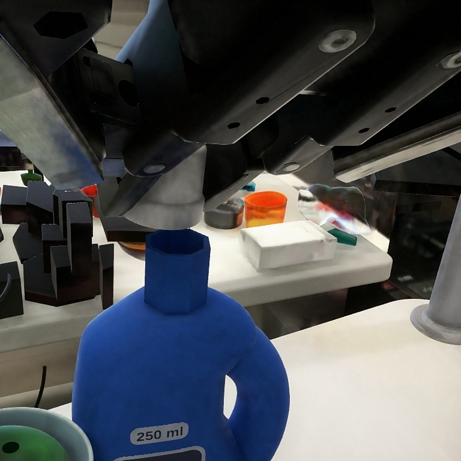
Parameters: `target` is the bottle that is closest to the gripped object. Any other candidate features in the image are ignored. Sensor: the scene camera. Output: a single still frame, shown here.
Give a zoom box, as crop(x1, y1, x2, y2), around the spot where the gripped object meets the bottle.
crop(80, 130, 270, 320)
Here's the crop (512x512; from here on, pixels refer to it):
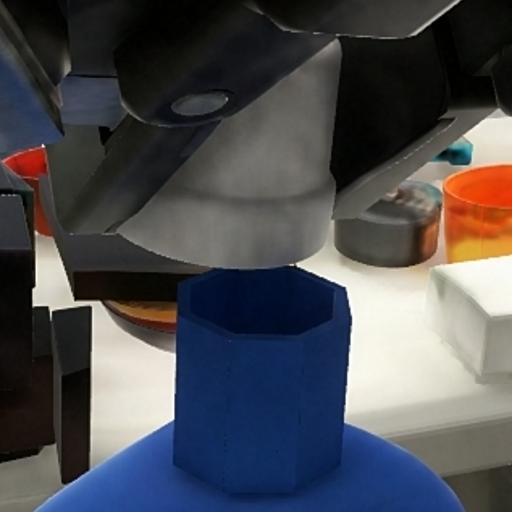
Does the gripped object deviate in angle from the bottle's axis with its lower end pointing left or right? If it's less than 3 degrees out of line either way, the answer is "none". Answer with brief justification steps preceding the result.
Lower end at (216, 221)
10 mm back along its center line: (228, 138)
If it were straight, that would be at (219, 137)
The difference has a component of 8.8 px right
At about 9.15 px/mm, that's 8.8 / 9.15 = 1.0 mm
Its tail end leans asin(1.0 / 10) = 6° that way, so its lower end points left
Answer: Left
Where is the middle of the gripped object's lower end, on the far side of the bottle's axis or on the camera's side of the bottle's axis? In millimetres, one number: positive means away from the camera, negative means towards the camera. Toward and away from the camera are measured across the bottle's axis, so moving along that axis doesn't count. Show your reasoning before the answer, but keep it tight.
Lower end at (216, 221), bottle at (264, 300)
Gap along the axis ≈ 5.5 mm
Pushed straight on, it lands at (214, 265)
Its miss has a component of 32.7 px away from the camera
Scale that way ≈ 3.85 px/mm
Offset = 32.7 / 3.85 = 8.5 mm
Answer: 8.5
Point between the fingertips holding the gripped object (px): (194, 149)
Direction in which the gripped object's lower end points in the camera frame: [-0.18, 0.90, 0.40]
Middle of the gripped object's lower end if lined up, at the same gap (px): (266, 254)
